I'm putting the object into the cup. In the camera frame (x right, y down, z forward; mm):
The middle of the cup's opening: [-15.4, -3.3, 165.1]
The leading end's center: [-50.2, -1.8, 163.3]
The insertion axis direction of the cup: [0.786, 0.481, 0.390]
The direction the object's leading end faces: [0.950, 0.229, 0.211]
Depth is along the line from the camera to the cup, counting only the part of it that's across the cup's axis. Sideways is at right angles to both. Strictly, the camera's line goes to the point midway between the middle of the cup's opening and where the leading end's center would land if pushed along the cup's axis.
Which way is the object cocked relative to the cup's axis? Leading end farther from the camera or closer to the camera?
Closer
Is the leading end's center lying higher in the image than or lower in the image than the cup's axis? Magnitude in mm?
Lower, 18.5 mm
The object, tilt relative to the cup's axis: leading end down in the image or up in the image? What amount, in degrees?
Up, 16°
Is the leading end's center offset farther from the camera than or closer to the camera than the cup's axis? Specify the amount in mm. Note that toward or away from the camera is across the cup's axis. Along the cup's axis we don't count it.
Farther, 11.4 mm
